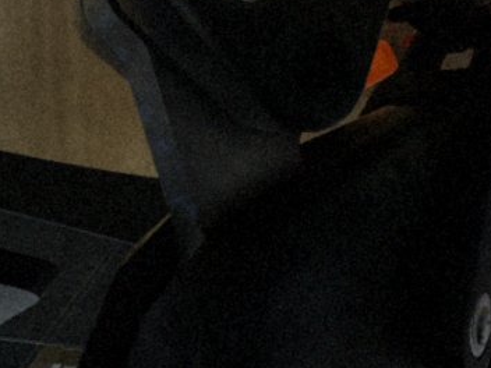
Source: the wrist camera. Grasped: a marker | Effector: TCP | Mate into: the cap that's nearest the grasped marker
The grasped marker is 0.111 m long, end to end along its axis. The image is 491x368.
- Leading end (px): [404, 43]
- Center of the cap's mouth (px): [389, 55]
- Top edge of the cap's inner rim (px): [383, 41]
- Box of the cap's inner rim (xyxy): [381, 41, 396, 68]
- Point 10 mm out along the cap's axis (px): [409, 45]
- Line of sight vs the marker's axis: 75.8°
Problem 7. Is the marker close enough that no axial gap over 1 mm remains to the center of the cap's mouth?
No
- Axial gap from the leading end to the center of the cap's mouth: 9 mm
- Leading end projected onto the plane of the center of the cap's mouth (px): [386, 52]
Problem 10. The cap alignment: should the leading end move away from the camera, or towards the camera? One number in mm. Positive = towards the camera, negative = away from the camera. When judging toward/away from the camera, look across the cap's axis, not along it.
-2
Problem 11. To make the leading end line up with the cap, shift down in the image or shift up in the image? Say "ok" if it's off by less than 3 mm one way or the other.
ok
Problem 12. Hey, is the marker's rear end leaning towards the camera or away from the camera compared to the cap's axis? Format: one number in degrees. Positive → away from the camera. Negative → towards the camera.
-0.6
